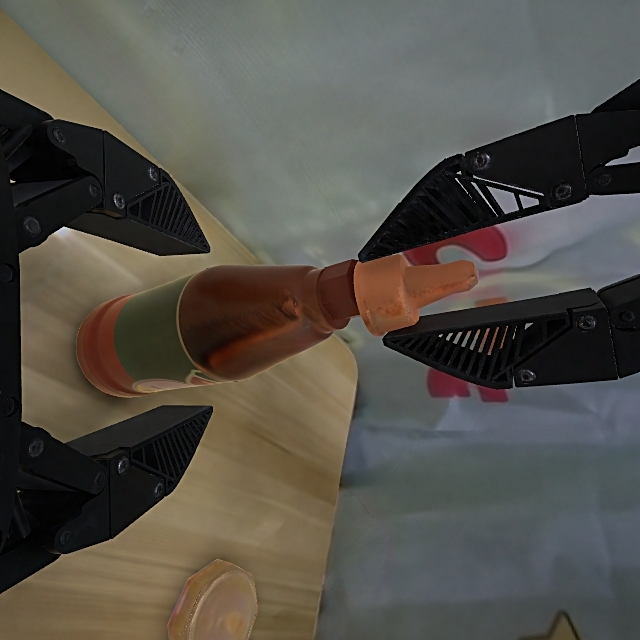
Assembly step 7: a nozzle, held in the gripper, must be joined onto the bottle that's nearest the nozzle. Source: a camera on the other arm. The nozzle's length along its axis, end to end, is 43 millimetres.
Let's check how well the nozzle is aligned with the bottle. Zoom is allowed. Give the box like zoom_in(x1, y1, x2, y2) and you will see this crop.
zoom_in(340, 180, 540, 380)
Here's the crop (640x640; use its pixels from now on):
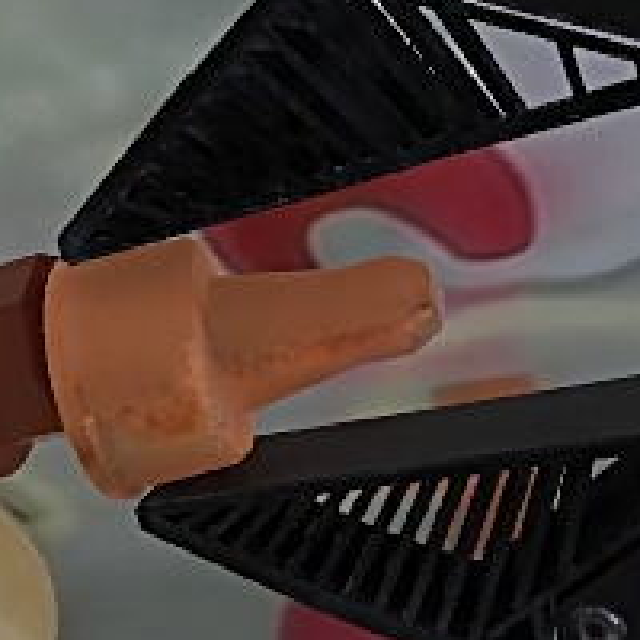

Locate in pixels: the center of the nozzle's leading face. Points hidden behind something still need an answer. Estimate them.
(92, 379)

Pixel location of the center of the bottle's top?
(71, 342)

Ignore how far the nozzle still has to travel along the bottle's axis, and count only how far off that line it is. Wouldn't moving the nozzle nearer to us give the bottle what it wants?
No

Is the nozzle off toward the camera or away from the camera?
toward the camera

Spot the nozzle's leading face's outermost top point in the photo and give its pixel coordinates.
(63, 257)

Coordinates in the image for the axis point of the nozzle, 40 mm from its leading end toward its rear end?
(416, 303)

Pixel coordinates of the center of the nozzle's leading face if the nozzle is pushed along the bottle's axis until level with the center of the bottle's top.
(73, 383)

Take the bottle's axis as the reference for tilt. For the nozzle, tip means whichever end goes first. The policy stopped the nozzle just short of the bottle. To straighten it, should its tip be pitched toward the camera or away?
Its tip should be pitched away from the camera.

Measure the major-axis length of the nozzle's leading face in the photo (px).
251 px

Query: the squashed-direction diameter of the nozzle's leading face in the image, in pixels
78 px
